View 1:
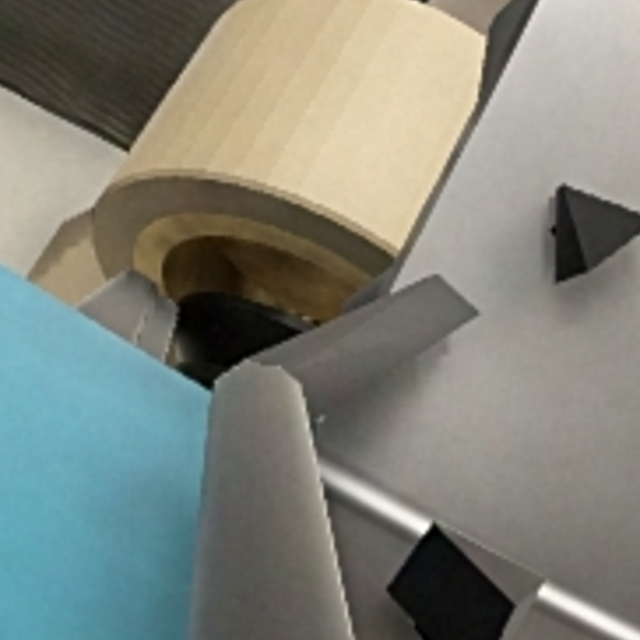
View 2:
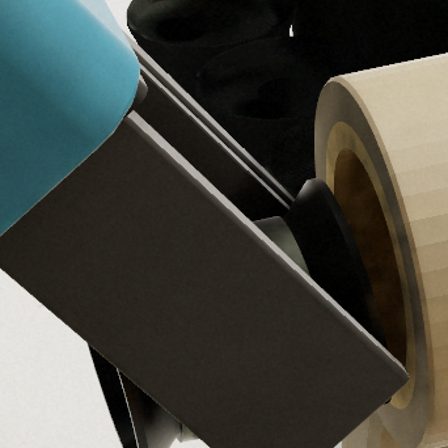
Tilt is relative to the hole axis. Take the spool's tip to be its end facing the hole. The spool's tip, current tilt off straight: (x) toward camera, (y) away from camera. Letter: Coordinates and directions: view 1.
x
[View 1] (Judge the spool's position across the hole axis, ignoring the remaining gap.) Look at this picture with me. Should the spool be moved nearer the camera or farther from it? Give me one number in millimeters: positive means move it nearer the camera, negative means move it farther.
+1 mm
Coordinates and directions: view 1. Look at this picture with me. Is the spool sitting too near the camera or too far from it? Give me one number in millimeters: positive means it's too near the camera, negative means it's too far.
-1 mm
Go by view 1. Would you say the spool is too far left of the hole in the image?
No
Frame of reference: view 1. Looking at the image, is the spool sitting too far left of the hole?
No
